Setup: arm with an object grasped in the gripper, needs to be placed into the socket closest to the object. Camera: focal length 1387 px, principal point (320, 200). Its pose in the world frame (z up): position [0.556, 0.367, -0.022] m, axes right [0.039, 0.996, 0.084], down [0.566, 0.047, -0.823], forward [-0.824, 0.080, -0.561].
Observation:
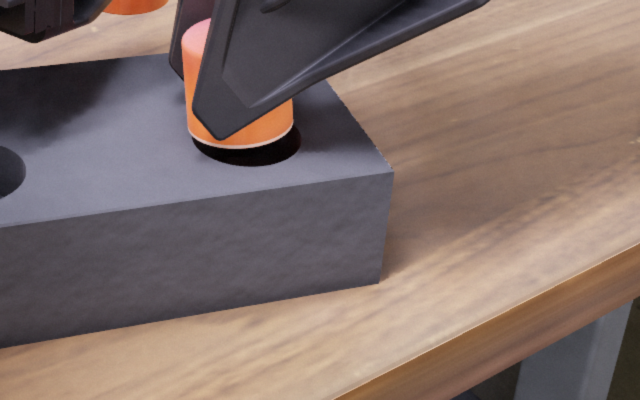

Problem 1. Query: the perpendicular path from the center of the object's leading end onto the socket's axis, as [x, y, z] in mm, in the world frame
[3.1, 1.7, 0.0]

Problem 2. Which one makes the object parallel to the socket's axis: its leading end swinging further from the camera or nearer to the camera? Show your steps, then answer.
If it were straight, the object would be seen about 59° from end-on
It's seen about 62° from end-on
Its upper end leans 62 - 59 = 3° further from the camera, so its leading end points nearer to the camera
=> further

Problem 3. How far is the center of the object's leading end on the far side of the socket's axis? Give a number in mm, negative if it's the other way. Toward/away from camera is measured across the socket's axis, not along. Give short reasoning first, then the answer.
Leading end at (240, 123), socket at (246, 136)
Gap along the axis ≈ 1.9 mm
Pushed straight in, it lands at (240, 129)
Its miss has a component of 6.2 px further from the camera
Scale that way ≈ 2.03 px/mm
Offset = 6.2 / 2.03 = 3.1 mm
=> 3.1

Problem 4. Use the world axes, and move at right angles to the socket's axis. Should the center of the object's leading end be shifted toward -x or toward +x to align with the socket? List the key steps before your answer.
Move to the right ≈ 1.8 mm, along [0.03, 1.00, 0.00]
Move further from the camera ≈ -3.1 mm, along [-1.00, 0.03, 0.00]
x: 1.8 × 0.03 + -3.1 × -1.0 = 3.2 mm
=> +x

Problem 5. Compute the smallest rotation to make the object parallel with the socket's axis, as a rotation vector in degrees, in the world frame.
[-6, 3, 0]

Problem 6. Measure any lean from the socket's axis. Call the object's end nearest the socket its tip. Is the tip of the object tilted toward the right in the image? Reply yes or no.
yes

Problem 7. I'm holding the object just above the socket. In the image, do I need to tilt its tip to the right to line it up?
No

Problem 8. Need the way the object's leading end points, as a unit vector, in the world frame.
[0.06, 0.11, -0.99]

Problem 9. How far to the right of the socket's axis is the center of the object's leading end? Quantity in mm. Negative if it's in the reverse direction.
-1.8
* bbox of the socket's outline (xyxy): [191, 108, 301, 166]
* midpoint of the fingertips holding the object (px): (192, 101)
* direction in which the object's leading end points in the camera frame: [0.03, 0.85, 0.52]
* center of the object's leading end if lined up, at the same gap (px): (247, 130)
